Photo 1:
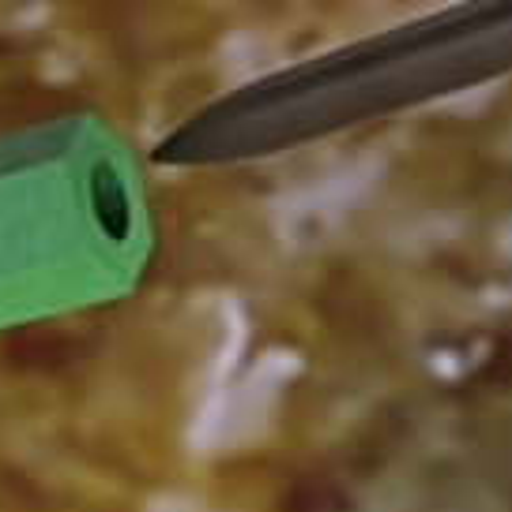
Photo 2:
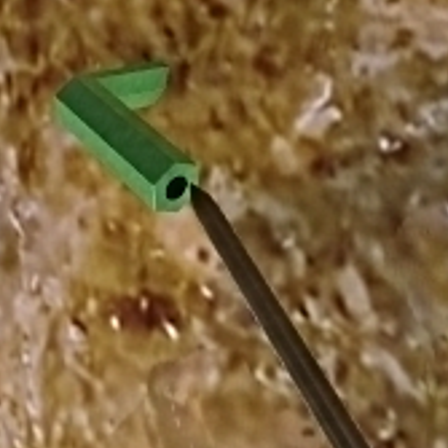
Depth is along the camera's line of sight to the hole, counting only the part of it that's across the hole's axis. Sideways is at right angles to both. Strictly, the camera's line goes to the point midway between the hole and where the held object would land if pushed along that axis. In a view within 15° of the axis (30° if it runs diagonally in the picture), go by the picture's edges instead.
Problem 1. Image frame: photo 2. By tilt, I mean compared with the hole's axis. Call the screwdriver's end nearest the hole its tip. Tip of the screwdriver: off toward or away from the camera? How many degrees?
Away, 11°
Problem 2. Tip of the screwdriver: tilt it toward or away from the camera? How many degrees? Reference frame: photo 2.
Toward, 11°
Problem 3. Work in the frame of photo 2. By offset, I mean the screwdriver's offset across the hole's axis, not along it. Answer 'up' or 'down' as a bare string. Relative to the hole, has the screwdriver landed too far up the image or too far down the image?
up
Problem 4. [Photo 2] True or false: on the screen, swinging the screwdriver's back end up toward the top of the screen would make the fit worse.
False
